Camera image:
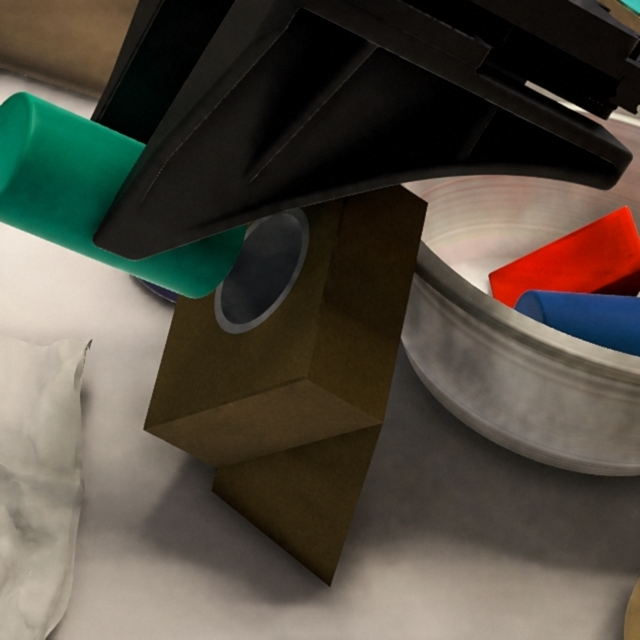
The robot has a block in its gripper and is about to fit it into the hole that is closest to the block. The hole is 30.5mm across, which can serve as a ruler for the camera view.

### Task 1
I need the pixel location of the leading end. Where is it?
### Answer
[214, 242]

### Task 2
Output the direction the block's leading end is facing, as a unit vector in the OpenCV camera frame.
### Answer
[0.79, 0.32, 0.52]

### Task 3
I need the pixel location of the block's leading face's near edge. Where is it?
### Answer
[239, 257]

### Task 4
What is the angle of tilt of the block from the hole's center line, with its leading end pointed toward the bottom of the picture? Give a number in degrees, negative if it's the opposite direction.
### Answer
-7

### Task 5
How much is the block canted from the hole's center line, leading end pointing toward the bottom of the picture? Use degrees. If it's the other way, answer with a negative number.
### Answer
-7

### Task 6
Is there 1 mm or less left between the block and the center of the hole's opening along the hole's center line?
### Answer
no

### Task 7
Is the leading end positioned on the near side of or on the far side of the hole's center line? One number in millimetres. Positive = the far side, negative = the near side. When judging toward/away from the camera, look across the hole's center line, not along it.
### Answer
0

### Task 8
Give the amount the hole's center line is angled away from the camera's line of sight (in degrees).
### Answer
61 degrees

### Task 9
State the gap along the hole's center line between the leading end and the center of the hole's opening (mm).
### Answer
15 mm

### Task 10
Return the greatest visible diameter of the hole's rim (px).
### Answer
123 px

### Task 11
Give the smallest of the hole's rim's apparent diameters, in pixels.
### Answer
60 px

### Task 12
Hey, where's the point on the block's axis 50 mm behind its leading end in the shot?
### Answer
[35, 166]

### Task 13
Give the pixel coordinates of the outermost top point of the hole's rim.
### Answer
[292, 215]

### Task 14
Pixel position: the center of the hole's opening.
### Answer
[260, 268]

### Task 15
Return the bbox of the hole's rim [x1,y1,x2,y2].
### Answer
[220, 213, 302, 324]

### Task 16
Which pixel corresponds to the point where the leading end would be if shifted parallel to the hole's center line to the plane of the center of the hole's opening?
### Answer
[259, 268]
